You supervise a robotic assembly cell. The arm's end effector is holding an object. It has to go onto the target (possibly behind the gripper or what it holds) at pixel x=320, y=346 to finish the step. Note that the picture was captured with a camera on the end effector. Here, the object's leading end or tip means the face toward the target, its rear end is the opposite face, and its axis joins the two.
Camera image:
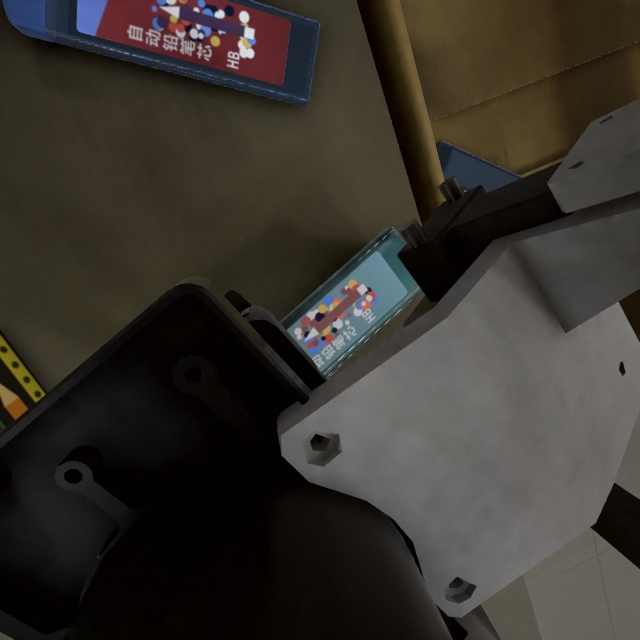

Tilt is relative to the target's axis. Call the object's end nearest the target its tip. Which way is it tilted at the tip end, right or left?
left
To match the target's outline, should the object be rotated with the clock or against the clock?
against
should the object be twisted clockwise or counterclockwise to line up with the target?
counterclockwise
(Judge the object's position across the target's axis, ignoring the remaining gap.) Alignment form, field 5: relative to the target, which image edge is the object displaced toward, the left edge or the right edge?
Left edge
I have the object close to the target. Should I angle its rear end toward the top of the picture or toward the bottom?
Bottom
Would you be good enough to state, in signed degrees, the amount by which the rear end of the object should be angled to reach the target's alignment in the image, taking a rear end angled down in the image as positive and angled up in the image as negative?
+3°
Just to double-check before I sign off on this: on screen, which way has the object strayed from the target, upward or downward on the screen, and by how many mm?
Upward, 7.0 mm
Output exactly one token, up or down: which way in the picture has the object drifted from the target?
up
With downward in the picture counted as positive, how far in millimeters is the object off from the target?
-7.0 mm
